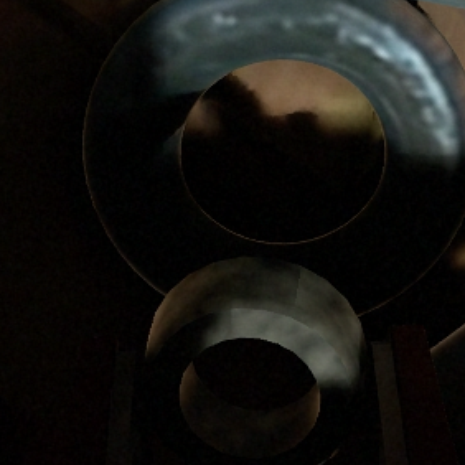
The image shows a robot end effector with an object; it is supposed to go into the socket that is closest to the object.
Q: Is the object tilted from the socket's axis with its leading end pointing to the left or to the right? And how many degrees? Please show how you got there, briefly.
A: Leading end at (257, 354)
10 mm back along its center line: (247, 409)
If it were straight, that would be at (256, 410)
The difference has a component of 8.6 px to the left
At about 10.32 px/mm, that's 8.6 / 10.32 = 0.8 mm
Its back end leans asin(0.8 / 10) = 5° that way, so its leading end points to the right
Answer: 5° right

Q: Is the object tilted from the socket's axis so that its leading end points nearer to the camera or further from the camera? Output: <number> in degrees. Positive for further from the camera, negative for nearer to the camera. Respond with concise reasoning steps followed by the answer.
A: If it were straight, the object would be seen about 33° from end-on
It's seen about 32° from end-on
Its back end leans 33 - 32 = 1° nearer to the camera, so its leading end points further from the camera
Answer: 1

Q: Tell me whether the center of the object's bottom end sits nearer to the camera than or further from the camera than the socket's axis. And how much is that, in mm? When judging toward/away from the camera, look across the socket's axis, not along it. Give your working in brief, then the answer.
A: Leading end at (257, 354), socket at (283, 170)
Gap along the axis ≈ 32.6 mm
Pushed straight in, it lands at (259, 215)
Its miss has a component of 44.9 px further from the camera
Scale that way ≈ 7.05 px/mm
Offset = 44.9 / 7.05 = 6.4 mm
Answer: 6.4 mm further

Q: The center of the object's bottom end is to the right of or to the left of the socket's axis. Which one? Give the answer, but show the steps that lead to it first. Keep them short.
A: Leading end at (257, 354), socket at (283, 170)
Gap along the axis ≈ 32.6 mm
Pushed straight in, it lands at (259, 215)
Its miss has a component of 24.4 px to the left
Scale that way ≈ 7.8 px/mm
Offset = 24.4 / 7.8 = 3.1 mm
Answer: Left

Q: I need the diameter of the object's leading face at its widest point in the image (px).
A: 220

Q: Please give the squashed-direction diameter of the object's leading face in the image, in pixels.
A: 188

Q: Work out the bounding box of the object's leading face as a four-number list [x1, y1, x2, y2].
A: [148, 256, 366, 445]

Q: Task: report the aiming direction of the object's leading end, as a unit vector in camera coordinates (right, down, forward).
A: [0.05, -0.37, 0.93]

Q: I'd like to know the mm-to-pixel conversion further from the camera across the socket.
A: 7.2

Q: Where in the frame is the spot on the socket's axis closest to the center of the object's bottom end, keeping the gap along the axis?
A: (287, 300)

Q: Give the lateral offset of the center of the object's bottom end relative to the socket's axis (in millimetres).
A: 7.1
